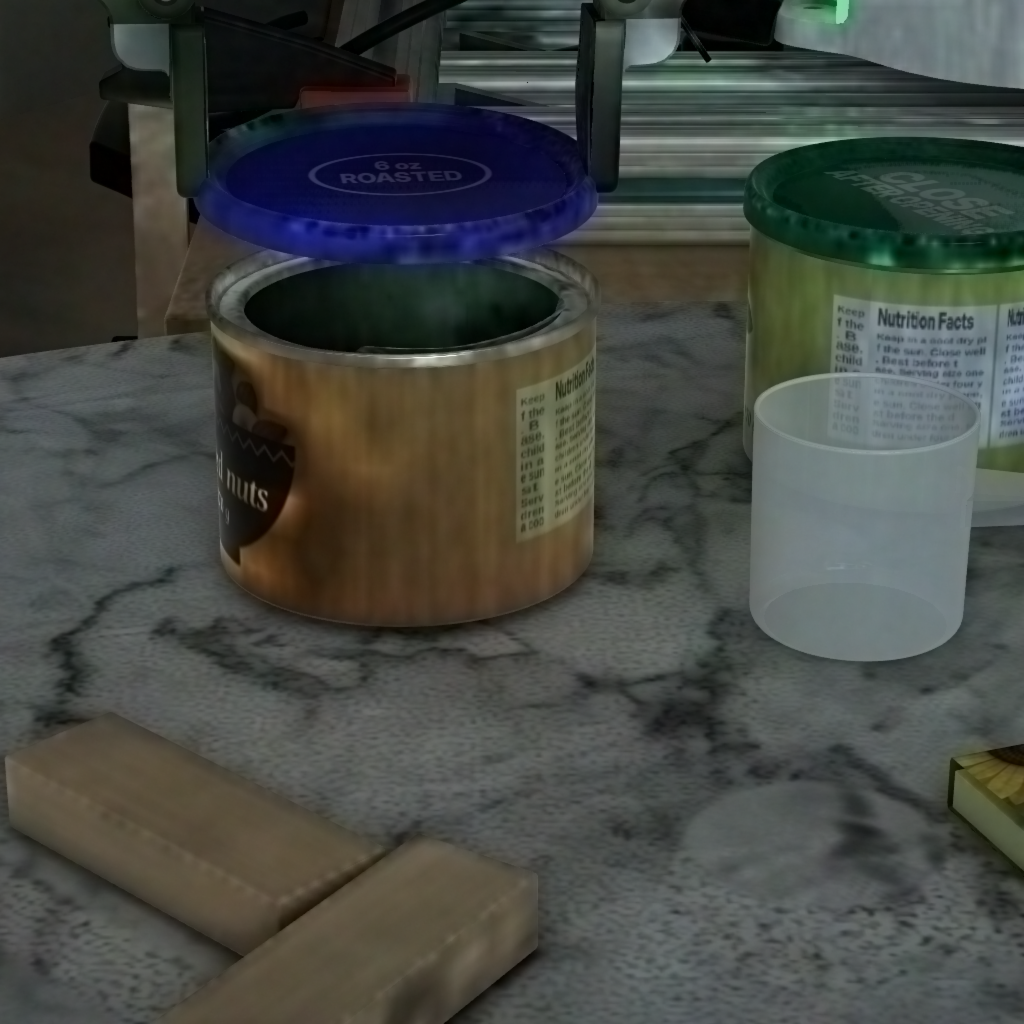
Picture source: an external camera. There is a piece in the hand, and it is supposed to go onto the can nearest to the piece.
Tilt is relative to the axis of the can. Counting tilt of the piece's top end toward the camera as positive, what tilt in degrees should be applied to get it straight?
-2.3°
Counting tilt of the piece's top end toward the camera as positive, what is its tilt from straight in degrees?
2.3°
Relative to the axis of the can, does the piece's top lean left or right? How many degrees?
1.1° right
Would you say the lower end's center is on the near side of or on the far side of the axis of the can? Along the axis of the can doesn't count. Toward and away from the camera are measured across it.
far side
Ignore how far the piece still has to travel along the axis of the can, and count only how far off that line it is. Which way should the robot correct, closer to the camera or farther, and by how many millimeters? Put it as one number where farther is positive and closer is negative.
-4.2 mm
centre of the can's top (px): (403, 288)
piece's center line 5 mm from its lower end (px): (396, 172)
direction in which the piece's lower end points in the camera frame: [-0.02, 0.90, 0.43]
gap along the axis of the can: 19.6 mm
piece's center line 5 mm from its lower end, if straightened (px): (396, 172)
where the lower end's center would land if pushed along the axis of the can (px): (397, 282)
